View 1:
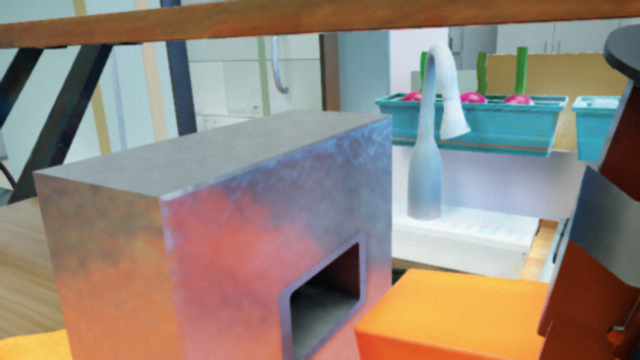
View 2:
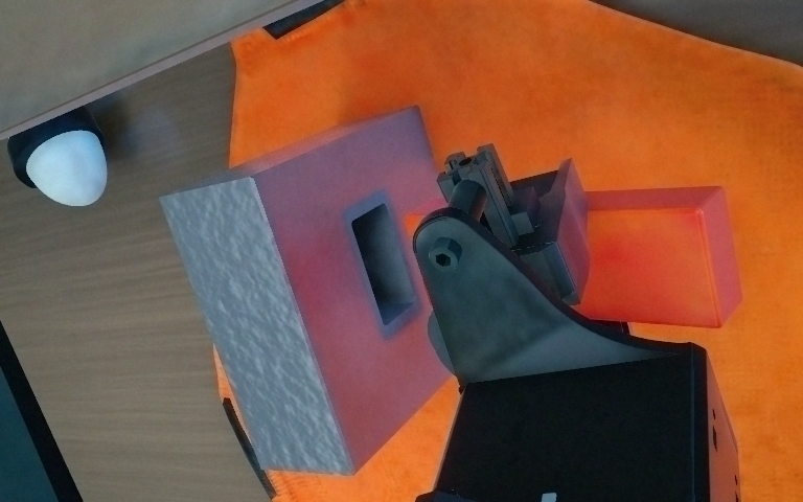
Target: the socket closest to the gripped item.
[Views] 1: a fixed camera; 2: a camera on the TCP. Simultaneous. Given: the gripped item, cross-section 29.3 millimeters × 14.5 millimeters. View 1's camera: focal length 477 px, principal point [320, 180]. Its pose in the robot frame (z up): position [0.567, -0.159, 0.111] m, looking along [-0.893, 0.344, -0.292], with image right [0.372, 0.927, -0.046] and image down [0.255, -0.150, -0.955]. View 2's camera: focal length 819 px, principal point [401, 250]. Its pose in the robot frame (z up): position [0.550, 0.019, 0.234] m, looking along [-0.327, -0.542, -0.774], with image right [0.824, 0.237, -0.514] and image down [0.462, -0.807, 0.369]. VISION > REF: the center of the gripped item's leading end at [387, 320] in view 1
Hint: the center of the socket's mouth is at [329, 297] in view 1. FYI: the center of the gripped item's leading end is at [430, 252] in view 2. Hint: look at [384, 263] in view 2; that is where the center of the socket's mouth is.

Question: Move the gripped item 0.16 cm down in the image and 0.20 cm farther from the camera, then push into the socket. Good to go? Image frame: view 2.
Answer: Not yet. That move goes the wrong way. Swing the gripped item's rear end 6 deg up in the image and 8 deg farther from the camera, pivoting on its leading end. Roll it 3 deg clockwise, as seen from its rear end. Shift the gripped item 0.16 cm down in the image and 0.20 cm closer to the camera. Then push it straight in.
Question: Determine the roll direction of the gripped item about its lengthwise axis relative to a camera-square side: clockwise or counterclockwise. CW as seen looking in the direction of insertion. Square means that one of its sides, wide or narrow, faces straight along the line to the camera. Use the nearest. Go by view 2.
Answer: counterclockwise
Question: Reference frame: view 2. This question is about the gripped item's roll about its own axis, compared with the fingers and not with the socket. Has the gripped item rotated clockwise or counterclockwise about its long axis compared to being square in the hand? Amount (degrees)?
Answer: 13 deg clockwise
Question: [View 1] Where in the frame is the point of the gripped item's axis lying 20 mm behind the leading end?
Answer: [468, 335]
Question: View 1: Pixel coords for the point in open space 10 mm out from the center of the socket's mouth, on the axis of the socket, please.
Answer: [364, 307]
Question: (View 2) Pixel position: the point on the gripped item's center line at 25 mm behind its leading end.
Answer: [499, 253]
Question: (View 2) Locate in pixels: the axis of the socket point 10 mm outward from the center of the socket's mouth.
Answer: [411, 260]
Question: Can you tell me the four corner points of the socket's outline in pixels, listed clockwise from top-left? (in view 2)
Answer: [350, 221], [384, 201], [416, 302], [384, 327]
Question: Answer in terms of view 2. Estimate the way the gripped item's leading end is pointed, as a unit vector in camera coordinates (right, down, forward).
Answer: [-0.73, -0.01, 0.68]
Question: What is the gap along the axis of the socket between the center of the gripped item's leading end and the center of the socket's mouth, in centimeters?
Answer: 1.57
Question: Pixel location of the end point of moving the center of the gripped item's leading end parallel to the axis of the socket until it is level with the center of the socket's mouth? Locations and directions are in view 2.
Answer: [387, 258]
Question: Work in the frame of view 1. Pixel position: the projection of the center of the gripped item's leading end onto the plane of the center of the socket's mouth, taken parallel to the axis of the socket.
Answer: [331, 304]
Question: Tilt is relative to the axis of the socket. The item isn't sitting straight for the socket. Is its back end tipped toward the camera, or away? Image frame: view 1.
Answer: Toward
